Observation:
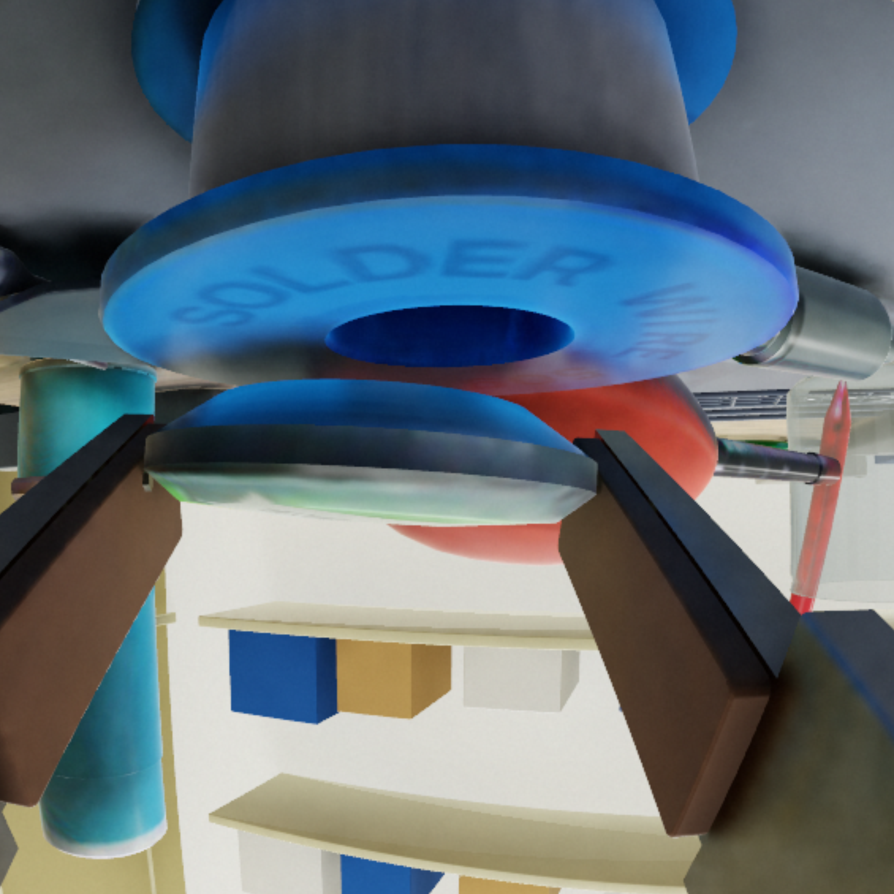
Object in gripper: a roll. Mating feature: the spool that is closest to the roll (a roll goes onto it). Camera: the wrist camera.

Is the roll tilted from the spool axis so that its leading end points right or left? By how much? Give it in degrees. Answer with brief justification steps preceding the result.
Leading end at (373, 411)
10 mm back along its center line: (368, 503)
If it were straight, that would be at (375, 503)
The difference has a component of 6.2 px left
At about 9.24 px/mm, that's 6.2 / 9.24 = 0.7 mm
Its tail end leans asin(0.7 / 10) = 4° that way, so its leading end points right
Final answer: Right, 4°
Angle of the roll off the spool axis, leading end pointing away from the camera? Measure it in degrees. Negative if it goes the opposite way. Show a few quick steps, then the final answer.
If it were straight, the roll would be seen about 81° from end-on
It's seen about 81° from end-on
Its tail end leans 81 - 81 = 0°
Final answer: 0
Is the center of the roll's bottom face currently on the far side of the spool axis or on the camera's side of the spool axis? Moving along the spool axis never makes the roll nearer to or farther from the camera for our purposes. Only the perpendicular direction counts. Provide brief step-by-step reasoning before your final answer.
Leading end at (373, 411), spool at (450, 341)
Gap along the axis ≈ 3.0 mm
Pushed straight on, it lands at (373, 384)
Its miss has a component of 41.1 px away from the camera
Scale that way ≈ 2.18 px/mm
Offset = 41.1 / 2.18 = 18.9 mm
Final answer: Far side
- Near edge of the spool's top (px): (484, 189)
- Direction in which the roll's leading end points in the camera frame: [0.06, -1.00, 0.04]
